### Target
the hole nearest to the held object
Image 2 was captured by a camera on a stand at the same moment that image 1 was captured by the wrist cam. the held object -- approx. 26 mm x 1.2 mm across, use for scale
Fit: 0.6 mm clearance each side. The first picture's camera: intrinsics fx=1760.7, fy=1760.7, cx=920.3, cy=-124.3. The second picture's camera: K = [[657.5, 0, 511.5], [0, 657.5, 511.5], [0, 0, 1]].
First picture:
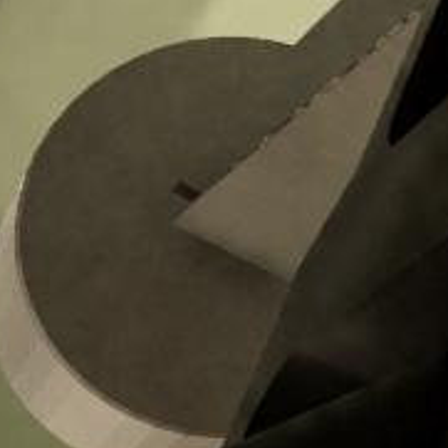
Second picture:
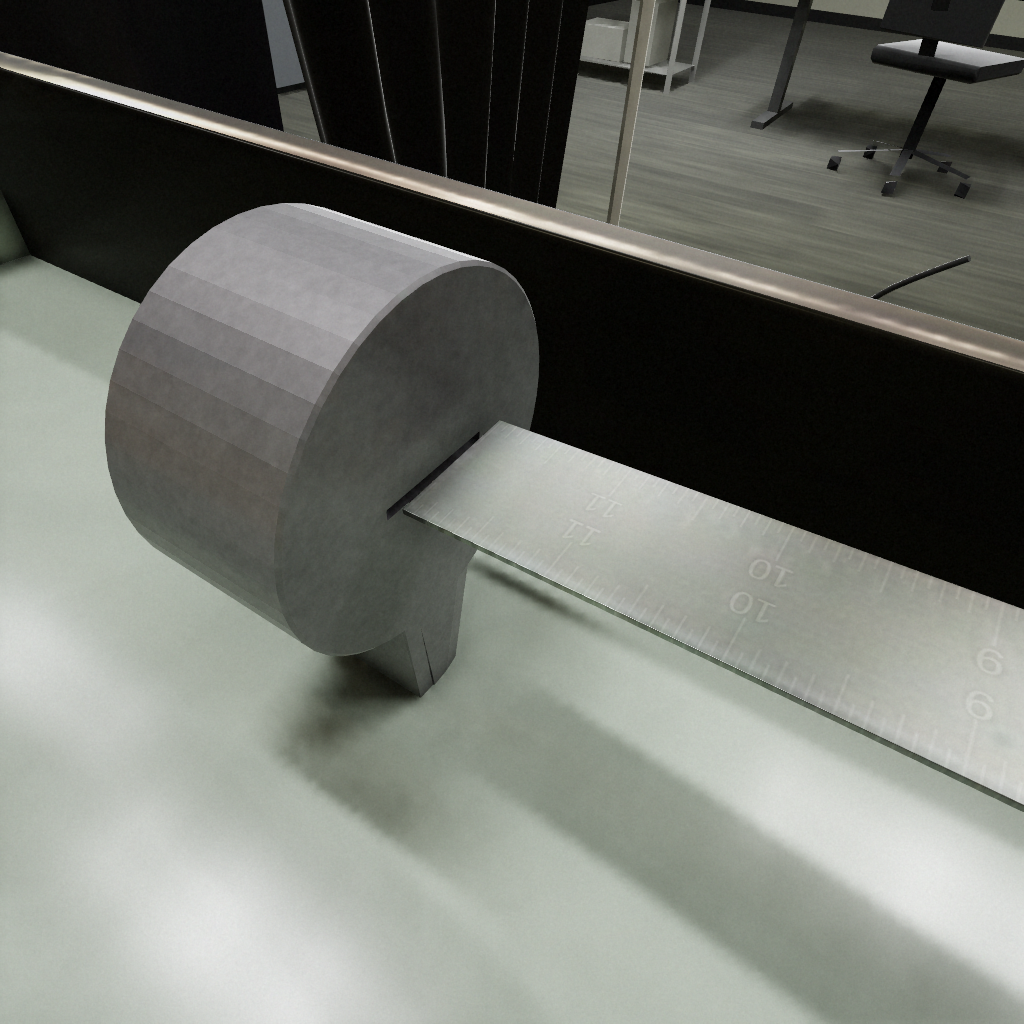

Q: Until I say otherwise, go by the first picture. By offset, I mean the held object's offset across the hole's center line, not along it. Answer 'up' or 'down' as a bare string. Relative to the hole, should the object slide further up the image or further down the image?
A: up
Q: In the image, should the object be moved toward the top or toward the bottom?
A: Top
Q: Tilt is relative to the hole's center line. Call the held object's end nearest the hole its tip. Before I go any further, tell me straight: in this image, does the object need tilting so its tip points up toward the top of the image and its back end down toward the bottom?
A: No
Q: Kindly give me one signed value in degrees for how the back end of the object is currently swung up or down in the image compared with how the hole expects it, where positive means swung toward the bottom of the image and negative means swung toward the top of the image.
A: +7°
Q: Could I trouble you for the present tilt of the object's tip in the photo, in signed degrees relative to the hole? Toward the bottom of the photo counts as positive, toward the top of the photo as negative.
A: -7°
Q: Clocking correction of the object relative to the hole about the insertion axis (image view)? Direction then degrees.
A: CW 6 deg
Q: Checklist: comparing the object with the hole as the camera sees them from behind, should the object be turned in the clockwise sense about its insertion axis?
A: Yes
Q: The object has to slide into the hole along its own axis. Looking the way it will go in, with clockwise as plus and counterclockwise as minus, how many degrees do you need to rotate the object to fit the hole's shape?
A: +6°
